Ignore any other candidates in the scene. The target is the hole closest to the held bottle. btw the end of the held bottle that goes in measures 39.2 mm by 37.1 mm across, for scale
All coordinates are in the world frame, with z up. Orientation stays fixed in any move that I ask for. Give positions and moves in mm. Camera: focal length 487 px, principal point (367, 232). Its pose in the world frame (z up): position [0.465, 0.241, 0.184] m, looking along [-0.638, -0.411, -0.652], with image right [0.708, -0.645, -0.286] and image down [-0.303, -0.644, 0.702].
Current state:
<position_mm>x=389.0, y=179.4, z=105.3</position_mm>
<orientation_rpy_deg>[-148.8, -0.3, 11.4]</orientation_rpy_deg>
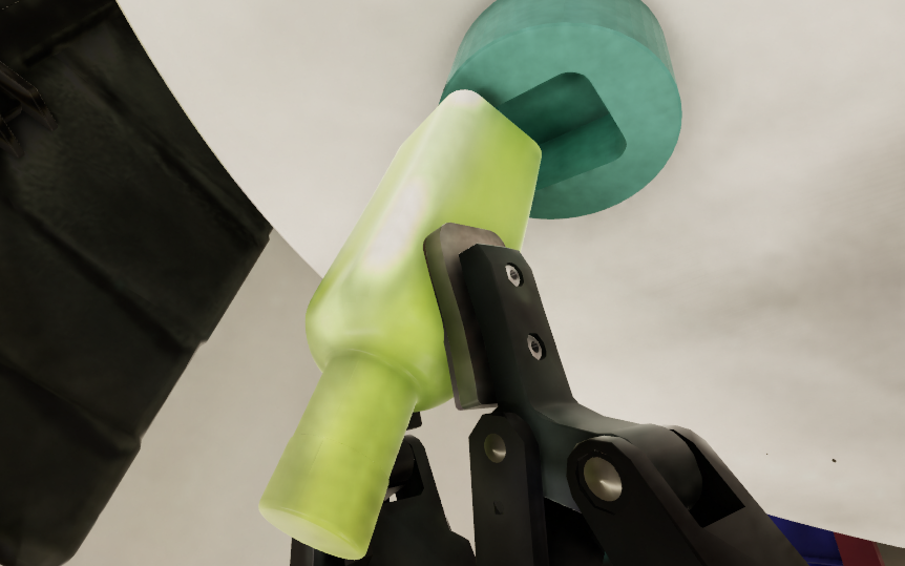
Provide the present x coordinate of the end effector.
389.0 mm
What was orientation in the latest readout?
[-148.8, -0.3, 11.4]
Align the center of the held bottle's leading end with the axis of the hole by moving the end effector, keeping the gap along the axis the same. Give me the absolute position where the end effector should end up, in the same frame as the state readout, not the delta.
x=409.7, y=165.1, z=105.3
